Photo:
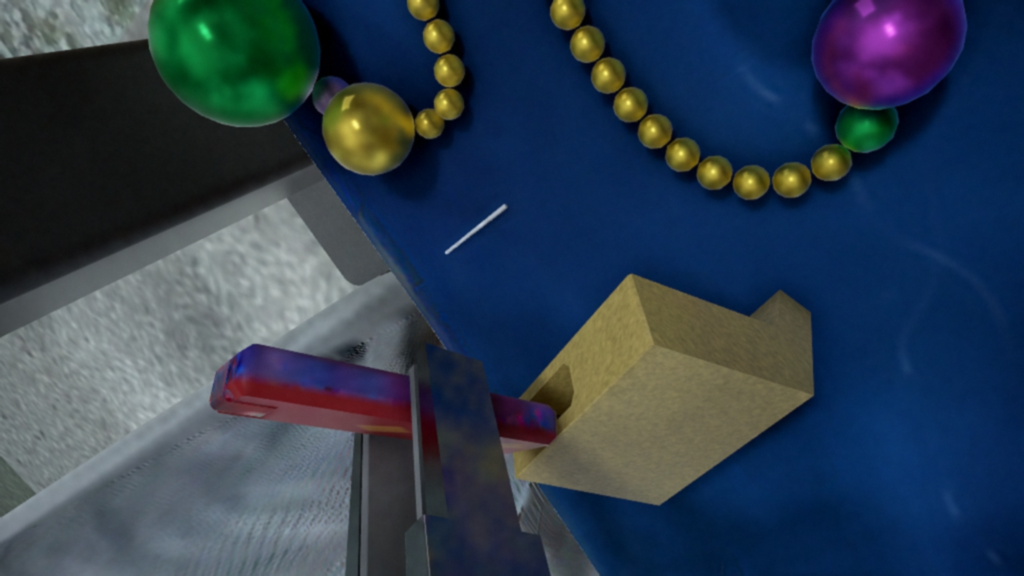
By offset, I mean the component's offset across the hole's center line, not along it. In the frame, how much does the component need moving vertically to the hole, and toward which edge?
7 mm, toward the top edge

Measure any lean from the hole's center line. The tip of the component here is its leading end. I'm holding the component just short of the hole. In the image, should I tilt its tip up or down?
Down

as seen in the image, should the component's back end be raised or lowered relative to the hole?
it should be raised.

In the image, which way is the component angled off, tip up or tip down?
Tip up

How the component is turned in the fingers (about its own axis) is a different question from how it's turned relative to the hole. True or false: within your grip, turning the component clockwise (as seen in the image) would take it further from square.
True

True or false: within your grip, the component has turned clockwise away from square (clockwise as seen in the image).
True

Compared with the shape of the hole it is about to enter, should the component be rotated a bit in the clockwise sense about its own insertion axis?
No

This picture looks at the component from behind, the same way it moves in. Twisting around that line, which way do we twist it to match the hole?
Counterclockwise.

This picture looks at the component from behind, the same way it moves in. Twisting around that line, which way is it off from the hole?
Clockwise.

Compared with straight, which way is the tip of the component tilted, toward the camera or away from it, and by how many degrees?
Away from the camera, 11°

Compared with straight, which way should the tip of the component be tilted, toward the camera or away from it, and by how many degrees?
Toward the camera, 11°
